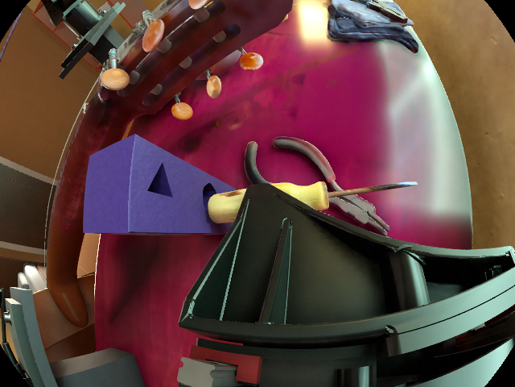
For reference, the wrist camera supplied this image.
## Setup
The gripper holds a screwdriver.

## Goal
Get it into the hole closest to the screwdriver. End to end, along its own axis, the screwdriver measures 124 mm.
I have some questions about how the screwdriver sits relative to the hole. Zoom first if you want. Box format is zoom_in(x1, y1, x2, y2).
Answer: zoom_in(160, 130, 340, 310)
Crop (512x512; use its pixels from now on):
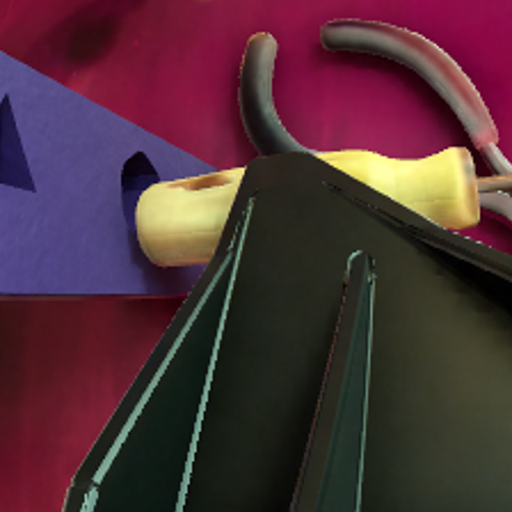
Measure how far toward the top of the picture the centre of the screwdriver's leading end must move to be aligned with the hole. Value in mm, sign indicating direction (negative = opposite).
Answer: 6.4
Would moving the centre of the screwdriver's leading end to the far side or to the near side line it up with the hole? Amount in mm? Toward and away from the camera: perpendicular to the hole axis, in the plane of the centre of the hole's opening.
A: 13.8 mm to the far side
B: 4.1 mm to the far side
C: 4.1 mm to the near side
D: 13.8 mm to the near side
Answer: B
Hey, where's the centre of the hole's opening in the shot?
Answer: [143, 197]
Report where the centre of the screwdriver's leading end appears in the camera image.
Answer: [152, 226]
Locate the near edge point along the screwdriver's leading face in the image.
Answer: [133, 229]
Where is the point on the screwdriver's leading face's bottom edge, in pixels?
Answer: [157, 266]
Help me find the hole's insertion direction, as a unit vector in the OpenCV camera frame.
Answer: [-0.96, 0.12, 0.24]
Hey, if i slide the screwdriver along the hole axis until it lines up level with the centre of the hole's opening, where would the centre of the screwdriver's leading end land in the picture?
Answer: [138, 227]
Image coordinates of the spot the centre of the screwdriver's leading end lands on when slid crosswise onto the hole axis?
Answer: [156, 195]
